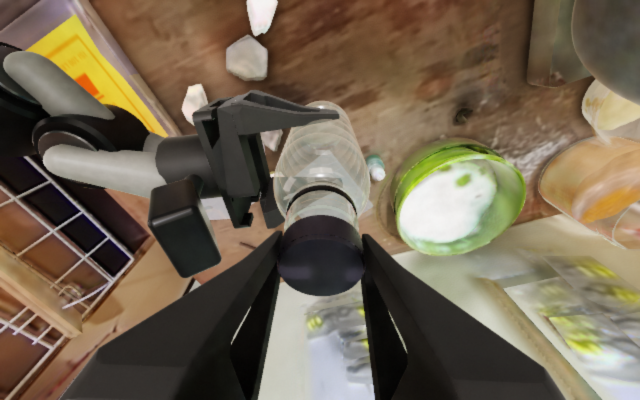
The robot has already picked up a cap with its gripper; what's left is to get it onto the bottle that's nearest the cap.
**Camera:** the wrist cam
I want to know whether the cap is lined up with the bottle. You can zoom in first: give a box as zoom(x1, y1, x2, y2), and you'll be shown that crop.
zoom(250, 170, 380, 300)
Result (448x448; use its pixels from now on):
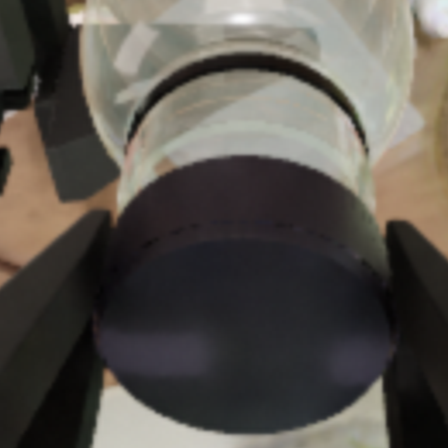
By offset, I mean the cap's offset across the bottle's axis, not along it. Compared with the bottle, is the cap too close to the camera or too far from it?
Too far
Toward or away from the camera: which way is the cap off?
Away from the camera
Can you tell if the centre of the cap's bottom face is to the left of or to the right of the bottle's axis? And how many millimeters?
0 mm
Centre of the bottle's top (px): [246, 226]
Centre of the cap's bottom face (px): [246, 266]
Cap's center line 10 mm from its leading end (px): [245, 321]
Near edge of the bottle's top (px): [247, 120]
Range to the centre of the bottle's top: 11.8 cm
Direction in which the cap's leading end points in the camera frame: [0.02, -0.54, 0.84]
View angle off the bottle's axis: 41 degrees
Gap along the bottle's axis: 6 mm
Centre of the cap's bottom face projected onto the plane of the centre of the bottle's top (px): [246, 236]
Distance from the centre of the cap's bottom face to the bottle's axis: 2 mm
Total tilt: 1 degree
